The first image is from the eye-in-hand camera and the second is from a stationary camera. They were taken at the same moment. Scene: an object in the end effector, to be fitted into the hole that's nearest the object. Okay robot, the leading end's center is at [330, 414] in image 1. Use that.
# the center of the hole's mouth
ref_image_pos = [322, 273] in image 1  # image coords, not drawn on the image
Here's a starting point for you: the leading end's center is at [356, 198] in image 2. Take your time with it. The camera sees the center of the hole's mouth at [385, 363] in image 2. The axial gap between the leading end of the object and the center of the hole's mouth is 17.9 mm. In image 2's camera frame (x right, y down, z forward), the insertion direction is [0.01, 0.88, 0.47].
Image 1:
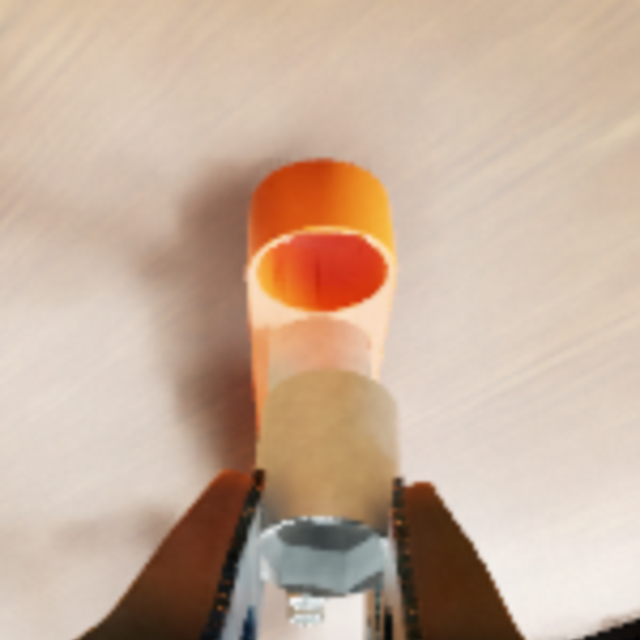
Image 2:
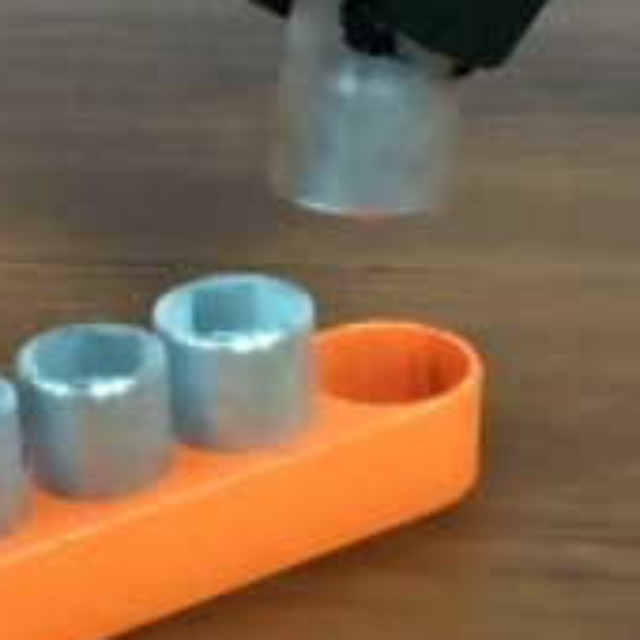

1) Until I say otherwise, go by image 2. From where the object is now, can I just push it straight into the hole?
Not yet. Tilt the object's rear end 8° to the left and 11° toward the viewer, pivoting on its leading end. Shift the object 2.5 mm to the right and 2.4 mm away from the viewer. Then slide it straight in.
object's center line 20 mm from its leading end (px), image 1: [324, 556]
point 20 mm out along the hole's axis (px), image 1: [327, 415]
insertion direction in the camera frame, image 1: [-0.04, -0.78, 0.63]
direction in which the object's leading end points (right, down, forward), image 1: [0.02, -0.61, 0.79]
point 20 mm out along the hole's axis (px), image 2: [383, 165]
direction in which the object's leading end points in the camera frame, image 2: [-0.14, 0.95, 0.29]
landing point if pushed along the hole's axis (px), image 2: [359, 375]
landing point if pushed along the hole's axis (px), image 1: [325, 290]
